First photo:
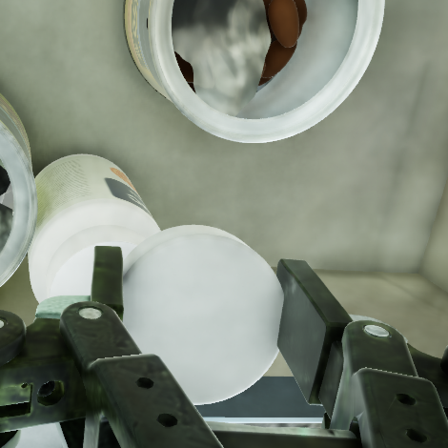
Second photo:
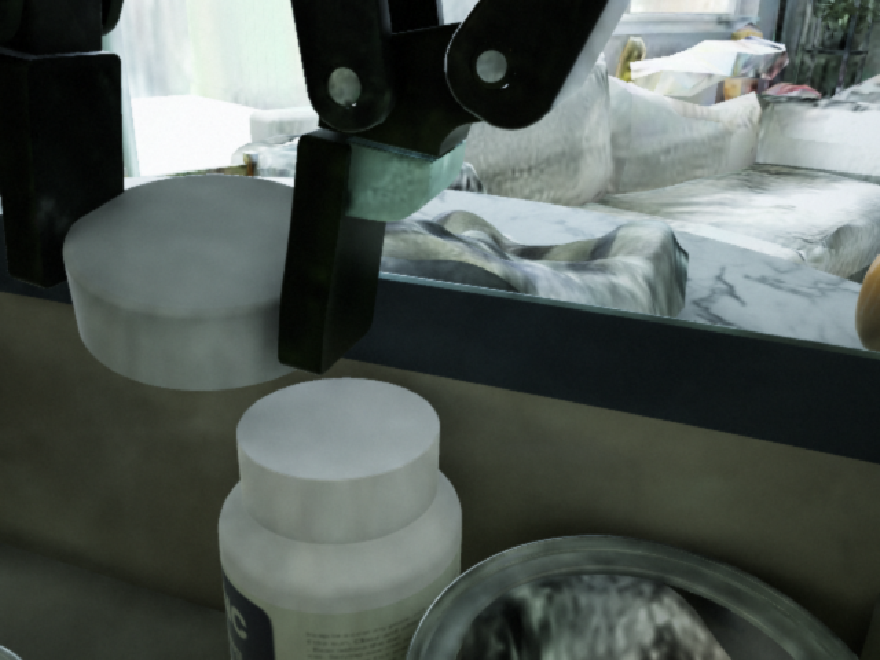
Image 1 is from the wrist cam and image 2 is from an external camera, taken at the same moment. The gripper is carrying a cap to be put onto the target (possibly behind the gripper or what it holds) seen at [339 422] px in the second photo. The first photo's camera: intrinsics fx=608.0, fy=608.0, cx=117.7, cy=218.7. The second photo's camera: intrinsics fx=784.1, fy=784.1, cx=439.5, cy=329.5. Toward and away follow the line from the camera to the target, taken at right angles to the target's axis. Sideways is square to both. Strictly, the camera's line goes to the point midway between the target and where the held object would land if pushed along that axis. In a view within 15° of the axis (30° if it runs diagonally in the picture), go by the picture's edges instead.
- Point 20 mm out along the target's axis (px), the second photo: (336, 333)
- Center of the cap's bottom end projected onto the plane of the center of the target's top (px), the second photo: (230, 436)
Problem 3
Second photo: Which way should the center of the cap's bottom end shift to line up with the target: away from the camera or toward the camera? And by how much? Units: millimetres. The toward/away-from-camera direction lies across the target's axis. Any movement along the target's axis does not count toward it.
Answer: 2 mm away
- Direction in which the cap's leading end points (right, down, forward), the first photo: [-0.04, -0.15, 0.99]
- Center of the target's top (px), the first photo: (110, 298)
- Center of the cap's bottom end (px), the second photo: (218, 306)
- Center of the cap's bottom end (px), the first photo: (190, 304)
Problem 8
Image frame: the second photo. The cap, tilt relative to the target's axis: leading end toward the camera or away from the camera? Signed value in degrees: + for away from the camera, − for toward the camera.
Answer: 14
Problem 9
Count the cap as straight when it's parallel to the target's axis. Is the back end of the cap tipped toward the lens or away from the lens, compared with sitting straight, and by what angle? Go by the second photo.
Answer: Toward the lens, 14°
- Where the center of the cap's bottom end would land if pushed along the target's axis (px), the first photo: (167, 264)
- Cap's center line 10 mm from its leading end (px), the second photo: (214, 260)
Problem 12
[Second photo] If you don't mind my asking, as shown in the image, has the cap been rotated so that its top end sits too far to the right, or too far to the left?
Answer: Its top end sits 2° too far to the right.
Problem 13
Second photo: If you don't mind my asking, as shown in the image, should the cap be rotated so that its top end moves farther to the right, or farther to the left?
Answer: Its top end should move 2° farther to the left.
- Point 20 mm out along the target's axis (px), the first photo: (121, 329)
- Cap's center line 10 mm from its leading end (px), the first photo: (195, 315)
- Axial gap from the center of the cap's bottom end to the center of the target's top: 27 mm
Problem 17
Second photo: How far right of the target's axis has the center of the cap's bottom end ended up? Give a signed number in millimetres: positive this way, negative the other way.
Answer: -22
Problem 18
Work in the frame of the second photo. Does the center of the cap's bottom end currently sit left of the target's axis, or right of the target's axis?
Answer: Left
